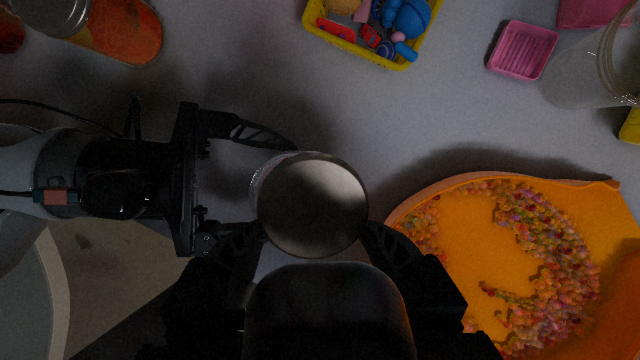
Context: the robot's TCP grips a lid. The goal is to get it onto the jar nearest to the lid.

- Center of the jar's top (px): (291, 199)
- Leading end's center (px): (313, 206)
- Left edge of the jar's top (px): (247, 197)
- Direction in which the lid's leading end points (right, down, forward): [-0.05, -0.29, 0.96]
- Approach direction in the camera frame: [0.16, -0.12, 0.98]

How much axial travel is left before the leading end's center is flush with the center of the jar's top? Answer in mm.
Hard to tell from this far: about 10 to 32 mm. A closer look would settle it.
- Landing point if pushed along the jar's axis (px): (317, 201)
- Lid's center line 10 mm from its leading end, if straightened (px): (310, 209)

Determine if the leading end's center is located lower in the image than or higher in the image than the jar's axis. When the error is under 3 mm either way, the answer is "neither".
neither

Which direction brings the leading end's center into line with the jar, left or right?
Left

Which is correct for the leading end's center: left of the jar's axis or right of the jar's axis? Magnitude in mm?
22.9 mm right

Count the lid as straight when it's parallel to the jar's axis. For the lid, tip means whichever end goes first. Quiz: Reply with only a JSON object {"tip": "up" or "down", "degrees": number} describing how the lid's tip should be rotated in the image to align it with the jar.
{"tip": "down", "degrees": 9}

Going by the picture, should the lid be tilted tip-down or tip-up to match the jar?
tip-down

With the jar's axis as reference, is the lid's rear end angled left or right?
Right
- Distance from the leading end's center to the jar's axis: 22.9 mm
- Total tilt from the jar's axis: 16°
